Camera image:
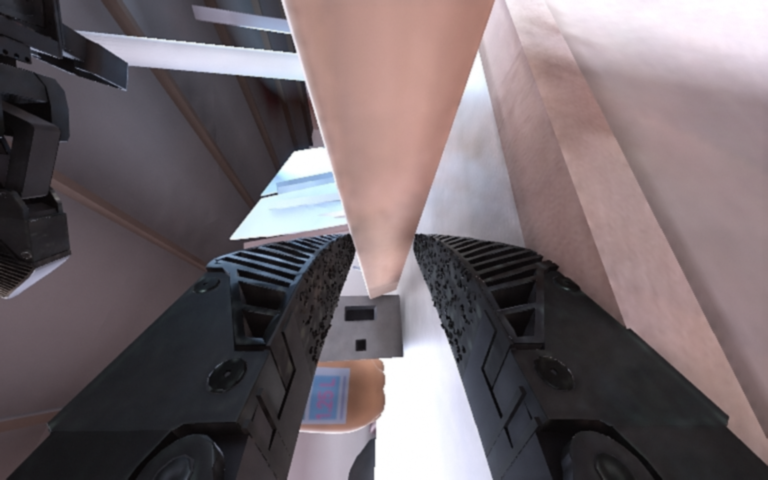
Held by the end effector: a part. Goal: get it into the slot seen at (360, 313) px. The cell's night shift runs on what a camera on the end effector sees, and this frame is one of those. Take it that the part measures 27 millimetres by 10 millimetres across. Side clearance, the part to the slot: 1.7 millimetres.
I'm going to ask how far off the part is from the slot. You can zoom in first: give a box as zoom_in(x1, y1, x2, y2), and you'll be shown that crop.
zoom_in(300, 230, 430, 360)
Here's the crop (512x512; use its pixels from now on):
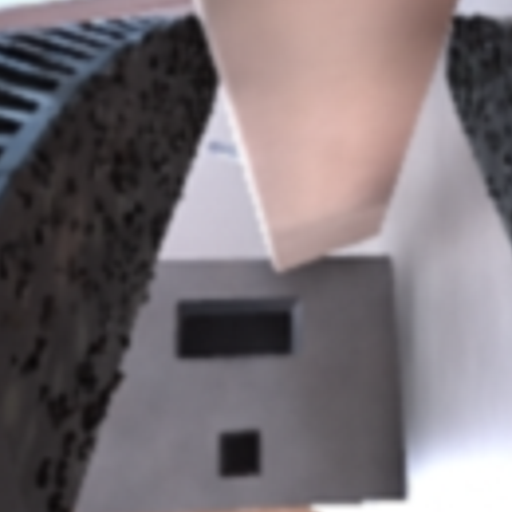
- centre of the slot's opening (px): (239, 327)
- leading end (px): (321, 234)
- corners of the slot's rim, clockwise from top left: (175, 300), (301, 296), (302, 354), (174, 359)
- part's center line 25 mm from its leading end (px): (322, 213)
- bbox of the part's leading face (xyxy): [263, 196, 380, 273]
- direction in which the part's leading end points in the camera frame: [-0.01, 0.38, 0.92]
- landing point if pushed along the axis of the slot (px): (319, 239)
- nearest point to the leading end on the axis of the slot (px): (239, 324)

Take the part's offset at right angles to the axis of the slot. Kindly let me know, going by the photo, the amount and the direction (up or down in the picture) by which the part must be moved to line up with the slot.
Down, 21.4 mm

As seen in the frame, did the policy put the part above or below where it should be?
Above

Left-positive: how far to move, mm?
19.3 mm

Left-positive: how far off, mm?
-19.3 mm

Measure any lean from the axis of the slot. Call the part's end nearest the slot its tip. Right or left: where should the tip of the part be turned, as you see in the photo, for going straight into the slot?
left

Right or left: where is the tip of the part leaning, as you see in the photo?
right

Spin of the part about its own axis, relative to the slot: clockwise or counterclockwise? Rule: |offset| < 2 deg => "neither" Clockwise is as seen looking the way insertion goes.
counterclockwise

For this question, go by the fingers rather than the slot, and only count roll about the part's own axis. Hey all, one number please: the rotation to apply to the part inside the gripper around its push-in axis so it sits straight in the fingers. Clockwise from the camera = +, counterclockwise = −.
20°

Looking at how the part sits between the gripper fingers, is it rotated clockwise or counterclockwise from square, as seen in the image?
Counterclockwise
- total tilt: 6 deg
